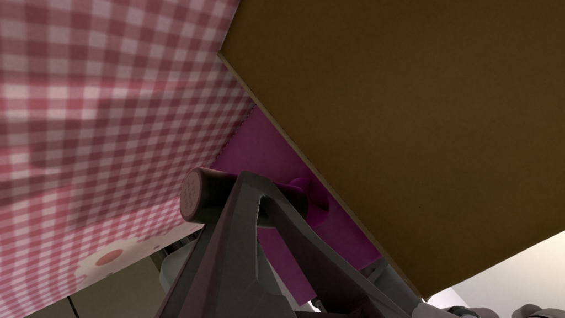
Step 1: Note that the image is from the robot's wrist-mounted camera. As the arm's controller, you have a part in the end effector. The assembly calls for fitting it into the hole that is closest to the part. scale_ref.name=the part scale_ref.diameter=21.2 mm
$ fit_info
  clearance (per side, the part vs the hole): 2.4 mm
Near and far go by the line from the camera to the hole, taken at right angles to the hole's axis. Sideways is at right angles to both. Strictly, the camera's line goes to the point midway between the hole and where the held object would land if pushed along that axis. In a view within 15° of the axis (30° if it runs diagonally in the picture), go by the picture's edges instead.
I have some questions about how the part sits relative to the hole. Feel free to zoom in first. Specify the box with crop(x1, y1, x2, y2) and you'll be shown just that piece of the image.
crop(150, 88, 380, 318)
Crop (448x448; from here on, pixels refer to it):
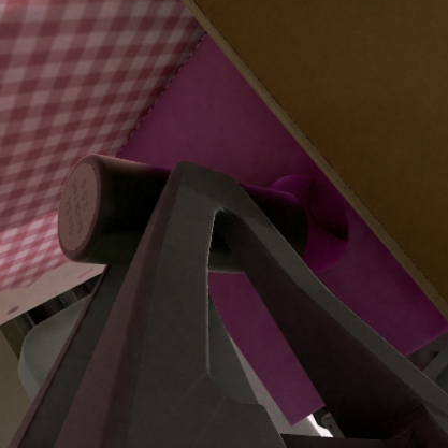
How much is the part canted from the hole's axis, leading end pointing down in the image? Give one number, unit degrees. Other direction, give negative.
25
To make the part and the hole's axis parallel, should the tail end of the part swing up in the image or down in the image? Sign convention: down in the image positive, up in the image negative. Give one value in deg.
25
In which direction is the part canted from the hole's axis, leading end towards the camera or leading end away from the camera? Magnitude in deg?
Towards, 5 degrees
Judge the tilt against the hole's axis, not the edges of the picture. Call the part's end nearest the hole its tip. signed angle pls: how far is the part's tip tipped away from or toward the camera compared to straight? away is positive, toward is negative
-5°
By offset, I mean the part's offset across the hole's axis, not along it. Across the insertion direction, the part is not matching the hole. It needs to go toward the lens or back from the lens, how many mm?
Toward the lens, 4.1 mm.
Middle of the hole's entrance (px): (301, 224)
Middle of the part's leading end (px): (278, 233)
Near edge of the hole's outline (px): (340, 203)
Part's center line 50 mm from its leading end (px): (93, 208)
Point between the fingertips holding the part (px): (177, 203)
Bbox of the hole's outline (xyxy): [259, 174, 348, 273]
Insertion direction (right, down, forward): [0.55, -0.14, 0.82]
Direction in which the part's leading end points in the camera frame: [0.75, 0.21, 0.63]
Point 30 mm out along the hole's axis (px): (233, 261)
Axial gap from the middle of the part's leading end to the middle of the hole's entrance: 5.4 mm
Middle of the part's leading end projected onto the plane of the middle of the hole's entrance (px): (288, 227)
